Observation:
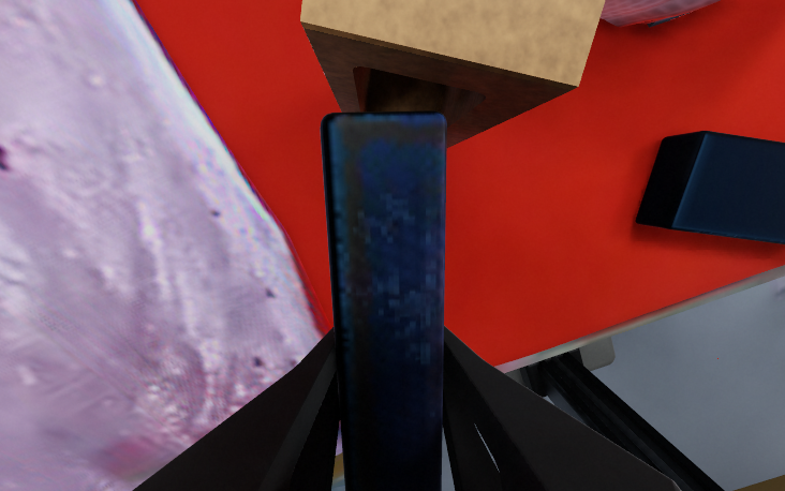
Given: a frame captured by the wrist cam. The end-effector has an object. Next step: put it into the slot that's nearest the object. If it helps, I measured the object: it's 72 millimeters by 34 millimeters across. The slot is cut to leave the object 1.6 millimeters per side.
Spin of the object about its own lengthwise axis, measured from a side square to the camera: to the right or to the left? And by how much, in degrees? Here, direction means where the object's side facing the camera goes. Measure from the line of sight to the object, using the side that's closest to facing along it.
2 degrees right

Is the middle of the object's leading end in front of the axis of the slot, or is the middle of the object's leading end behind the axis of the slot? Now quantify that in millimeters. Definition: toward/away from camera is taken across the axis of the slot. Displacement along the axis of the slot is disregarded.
5.7 mm in front

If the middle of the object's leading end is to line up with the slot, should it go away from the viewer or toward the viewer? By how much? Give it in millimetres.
5.7 mm away

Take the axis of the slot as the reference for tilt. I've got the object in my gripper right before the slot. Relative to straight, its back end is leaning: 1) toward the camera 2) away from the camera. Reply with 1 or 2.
1

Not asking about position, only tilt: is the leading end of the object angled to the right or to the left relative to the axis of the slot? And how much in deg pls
12 degrees left

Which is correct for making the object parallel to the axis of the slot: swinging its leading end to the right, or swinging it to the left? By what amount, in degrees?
12 degrees right
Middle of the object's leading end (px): (380, 135)
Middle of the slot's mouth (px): (406, 113)
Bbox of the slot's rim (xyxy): [351, 63, 491, 137]
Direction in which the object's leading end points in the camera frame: [-0.03, -0.98, -0.21]
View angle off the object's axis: 80 degrees
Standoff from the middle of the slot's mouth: 10.4 mm
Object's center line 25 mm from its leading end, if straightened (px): (368, 202)
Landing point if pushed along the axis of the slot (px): (385, 104)
